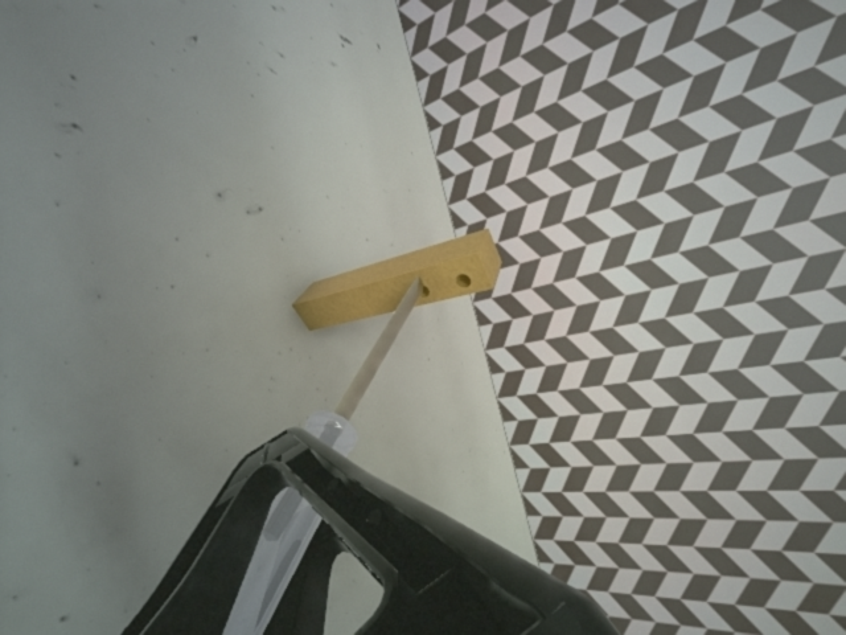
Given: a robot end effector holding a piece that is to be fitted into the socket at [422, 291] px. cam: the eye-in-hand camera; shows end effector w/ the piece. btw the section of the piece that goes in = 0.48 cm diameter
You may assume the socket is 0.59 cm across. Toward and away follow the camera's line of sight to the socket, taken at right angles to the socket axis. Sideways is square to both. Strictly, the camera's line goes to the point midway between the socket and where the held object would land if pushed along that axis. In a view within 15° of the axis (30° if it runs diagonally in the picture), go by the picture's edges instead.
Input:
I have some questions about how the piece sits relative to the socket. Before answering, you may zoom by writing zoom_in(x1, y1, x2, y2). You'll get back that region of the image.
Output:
zoom_in(340, 200, 480, 340)
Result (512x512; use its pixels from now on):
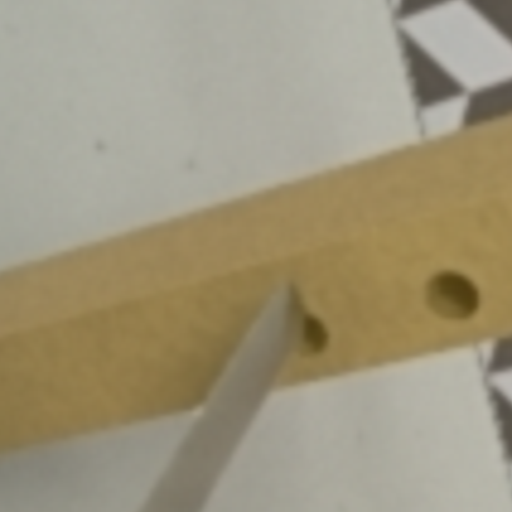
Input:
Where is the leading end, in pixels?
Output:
x=297, y=296
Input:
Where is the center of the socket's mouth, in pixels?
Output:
x=302, y=333
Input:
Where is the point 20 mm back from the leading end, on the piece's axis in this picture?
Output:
x=232, y=406
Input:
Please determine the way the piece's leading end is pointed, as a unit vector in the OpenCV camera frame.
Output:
[0.31, -0.59, 0.75]
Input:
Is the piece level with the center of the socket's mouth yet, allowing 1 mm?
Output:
No
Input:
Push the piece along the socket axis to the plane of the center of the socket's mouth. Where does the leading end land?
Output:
x=305, y=282
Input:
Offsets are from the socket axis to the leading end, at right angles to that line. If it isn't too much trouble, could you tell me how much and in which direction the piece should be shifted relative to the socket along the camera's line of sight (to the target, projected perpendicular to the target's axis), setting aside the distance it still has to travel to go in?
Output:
6.1 mm away from the camera
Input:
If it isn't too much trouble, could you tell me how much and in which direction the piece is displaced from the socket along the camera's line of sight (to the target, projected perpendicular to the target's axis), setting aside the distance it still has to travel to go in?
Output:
6.1 mm toward the camera
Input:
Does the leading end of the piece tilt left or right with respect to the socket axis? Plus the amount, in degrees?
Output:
0°
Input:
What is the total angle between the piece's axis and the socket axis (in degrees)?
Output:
0
